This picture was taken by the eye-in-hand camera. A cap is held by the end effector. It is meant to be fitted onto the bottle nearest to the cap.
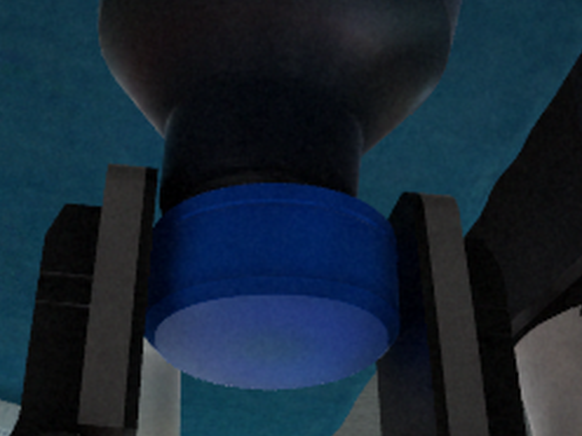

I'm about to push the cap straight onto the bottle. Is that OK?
Not yet. Tilt the cap's rear end 5° left, pivoting on its leading end. Move the cap 2.7 mm left and 1.6 mm closer to the camera. Then slide it straight on.
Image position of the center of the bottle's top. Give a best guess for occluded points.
(255, 221)
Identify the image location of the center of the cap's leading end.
(272, 249)
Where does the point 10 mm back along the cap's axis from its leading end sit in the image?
(273, 313)
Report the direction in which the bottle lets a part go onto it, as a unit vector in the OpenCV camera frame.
[0.06, -0.83, 0.55]
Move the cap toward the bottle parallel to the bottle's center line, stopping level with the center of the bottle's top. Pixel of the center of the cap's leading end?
(273, 229)
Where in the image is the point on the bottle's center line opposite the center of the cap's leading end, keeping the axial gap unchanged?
(253, 241)
